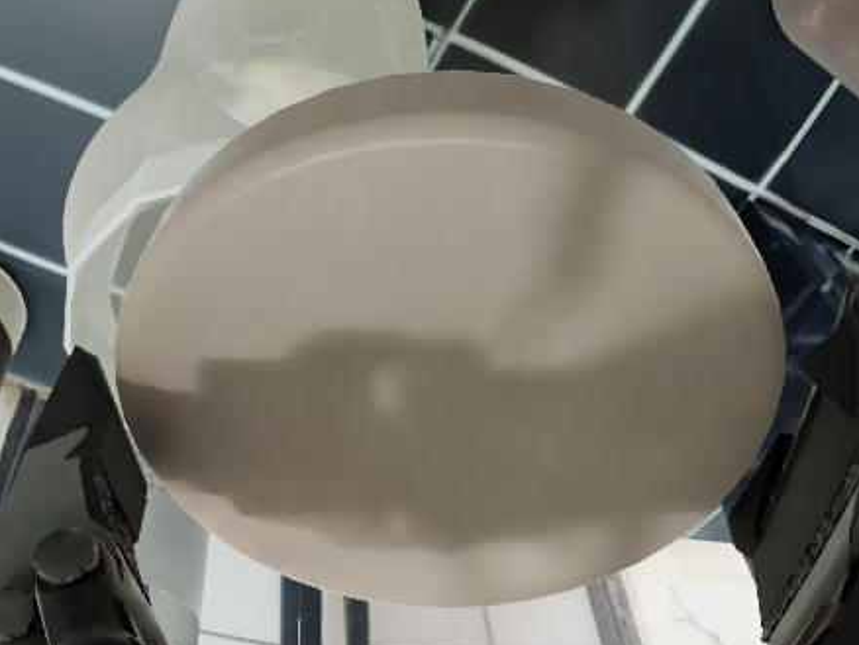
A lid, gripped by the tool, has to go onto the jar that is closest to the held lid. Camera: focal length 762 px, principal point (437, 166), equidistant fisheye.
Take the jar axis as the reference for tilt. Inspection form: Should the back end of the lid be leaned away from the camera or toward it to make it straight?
The back end should be leaned 3° away from the camera.
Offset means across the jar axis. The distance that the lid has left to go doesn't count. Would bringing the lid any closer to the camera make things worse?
Yes
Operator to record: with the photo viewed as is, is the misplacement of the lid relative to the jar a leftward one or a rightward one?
Rightward
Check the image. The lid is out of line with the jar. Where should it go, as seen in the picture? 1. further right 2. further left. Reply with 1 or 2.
2
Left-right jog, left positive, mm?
33 mm
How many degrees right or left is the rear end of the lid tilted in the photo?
7° left.
